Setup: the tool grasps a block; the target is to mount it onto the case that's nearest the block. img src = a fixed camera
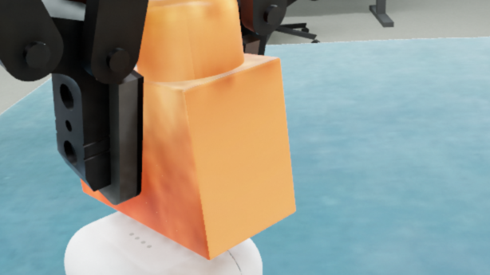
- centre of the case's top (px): [157, 231]
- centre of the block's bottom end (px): [180, 201]
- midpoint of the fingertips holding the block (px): [163, 141]
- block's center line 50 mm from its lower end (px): [151, 26]
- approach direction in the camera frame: [0.08, 0.94, 0.33]
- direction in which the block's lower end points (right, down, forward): [0.14, 0.95, 0.29]
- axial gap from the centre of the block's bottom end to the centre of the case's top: 9 mm
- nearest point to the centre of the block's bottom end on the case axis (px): [154, 202]
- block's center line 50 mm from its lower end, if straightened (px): [163, 26]
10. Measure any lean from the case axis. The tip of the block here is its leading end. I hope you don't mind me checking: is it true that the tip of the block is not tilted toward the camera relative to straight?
No
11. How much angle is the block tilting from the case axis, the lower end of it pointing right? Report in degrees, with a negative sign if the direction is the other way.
+3.3
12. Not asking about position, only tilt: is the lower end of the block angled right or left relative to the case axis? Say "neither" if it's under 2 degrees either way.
right
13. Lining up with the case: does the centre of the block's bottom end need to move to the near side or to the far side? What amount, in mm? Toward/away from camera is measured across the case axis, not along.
far side, 1 mm
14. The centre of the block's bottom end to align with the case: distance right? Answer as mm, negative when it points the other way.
-7
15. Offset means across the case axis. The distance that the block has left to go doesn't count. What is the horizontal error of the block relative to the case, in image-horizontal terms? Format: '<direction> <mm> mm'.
right 7 mm
